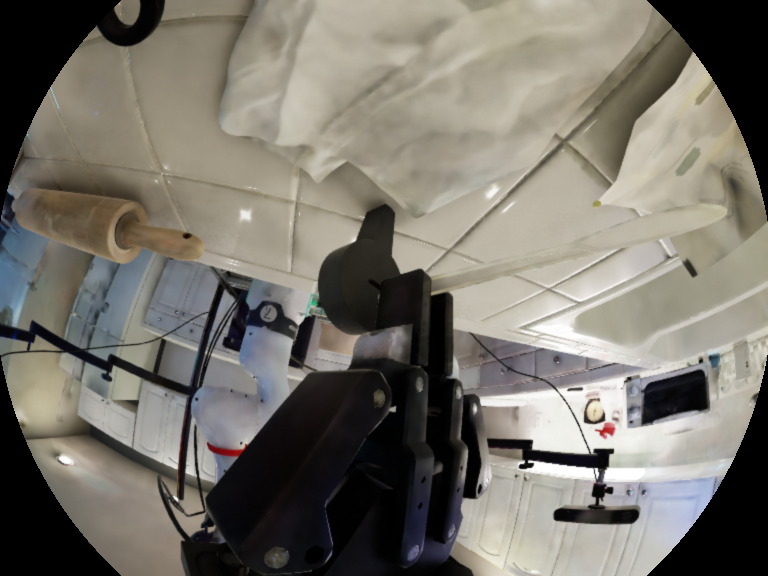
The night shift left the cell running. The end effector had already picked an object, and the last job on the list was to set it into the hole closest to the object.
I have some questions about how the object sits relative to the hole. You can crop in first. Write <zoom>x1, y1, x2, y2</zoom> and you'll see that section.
<zoom>350, 240, 450, 340</zoom>
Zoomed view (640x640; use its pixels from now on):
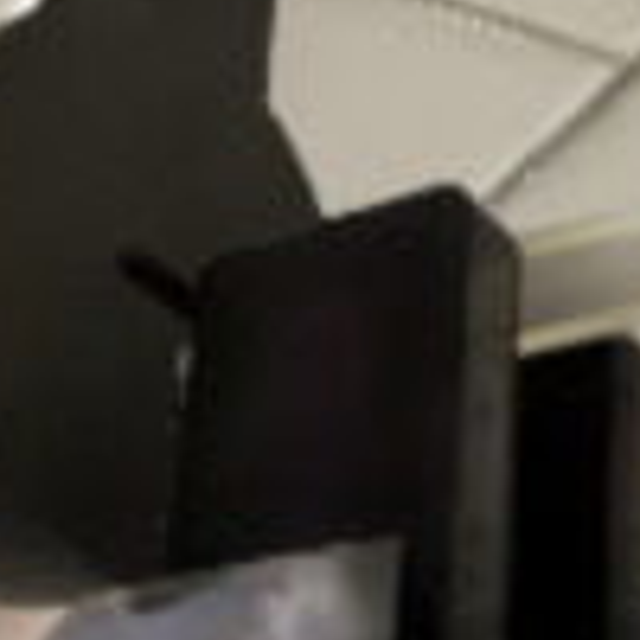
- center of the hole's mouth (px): (167, 288)
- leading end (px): (187, 377)
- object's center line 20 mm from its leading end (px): (407, 325)
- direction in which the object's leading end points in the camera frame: [-0.76, 0.20, 0.62]
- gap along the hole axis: 2.2 mm
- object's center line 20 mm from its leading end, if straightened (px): (409, 332)
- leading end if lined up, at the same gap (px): (189, 283)
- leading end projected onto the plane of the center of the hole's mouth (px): (166, 381)
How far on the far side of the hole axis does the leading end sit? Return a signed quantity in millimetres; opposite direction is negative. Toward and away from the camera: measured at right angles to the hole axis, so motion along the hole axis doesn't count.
-2.6
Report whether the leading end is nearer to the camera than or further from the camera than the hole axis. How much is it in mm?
2.6 mm nearer
